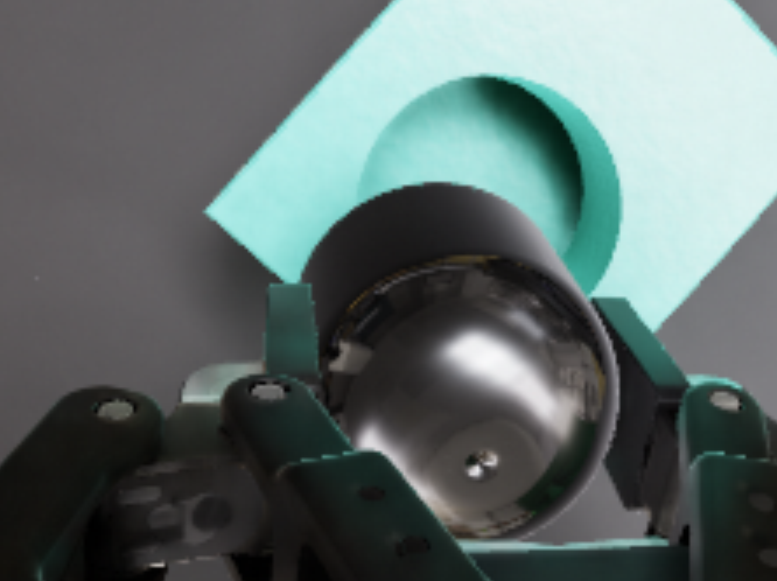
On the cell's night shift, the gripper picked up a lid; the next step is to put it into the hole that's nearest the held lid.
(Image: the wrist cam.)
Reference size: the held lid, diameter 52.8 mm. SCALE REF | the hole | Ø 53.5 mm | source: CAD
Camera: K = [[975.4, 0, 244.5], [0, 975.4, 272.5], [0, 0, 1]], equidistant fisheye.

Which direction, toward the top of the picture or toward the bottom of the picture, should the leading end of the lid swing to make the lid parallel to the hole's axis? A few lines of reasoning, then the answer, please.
Leading end at [430, 313]
50 mm back along its center line: [477, 455]
If it were straight, that would be at [467, 400]
The difference has a component of 57.8 px toward the bottom of the picture
At about 6.47 px/mm, that's 57.8 / 6.47 = 8.9 mm
Its rear end leans asin(8.9 / 50) = 10° that way, so its leading end points toward the top of the picture
So: Down
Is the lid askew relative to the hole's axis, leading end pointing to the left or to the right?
Left
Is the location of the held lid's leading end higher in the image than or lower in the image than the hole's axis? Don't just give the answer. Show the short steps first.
Leading end at [430, 313], hole at [491, 212]
Gap along the axis ≈ 5.9 mm
Pushed straight in, it lands at [427, 306]
Its miss has a component of 95.5 px toward the bottom of the picture
Scale that way ≈ 5.02 px/mm
Offset = 95.5 / 5.02 = 19.0 mm
So: Lower
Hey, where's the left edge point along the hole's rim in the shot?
[355, 209]
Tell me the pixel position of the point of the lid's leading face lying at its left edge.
[293, 314]
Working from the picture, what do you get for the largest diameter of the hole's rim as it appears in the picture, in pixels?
271 px
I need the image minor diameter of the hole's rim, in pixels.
264 px
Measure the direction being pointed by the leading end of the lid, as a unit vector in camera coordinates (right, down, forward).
[0.03, -0.38, 0.93]
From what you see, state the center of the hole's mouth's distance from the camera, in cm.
19.2 cm
